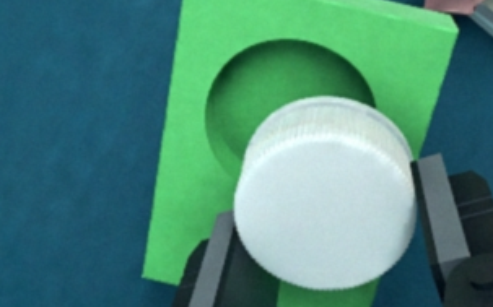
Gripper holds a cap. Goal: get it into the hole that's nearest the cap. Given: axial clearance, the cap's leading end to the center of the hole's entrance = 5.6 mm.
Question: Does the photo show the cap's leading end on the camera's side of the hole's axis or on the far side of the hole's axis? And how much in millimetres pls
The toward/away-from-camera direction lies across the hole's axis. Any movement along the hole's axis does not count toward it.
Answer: Far side, 8.1 mm
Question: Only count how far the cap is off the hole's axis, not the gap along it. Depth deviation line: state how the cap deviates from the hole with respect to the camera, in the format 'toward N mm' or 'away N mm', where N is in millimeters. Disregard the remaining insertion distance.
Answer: away 8.1 mm
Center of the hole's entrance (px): [290, 124]
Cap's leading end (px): [327, 175]
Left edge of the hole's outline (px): [204, 107]
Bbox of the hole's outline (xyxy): [204, 39, 377, 200]
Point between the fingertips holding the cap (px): [341, 232]
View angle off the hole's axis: 22.2 degrees
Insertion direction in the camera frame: [0.09, -0.38, 0.92]
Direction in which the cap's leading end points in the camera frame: [0.08, -0.42, 0.91]
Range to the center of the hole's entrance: 15.0 cm
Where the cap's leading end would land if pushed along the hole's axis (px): [329, 164]
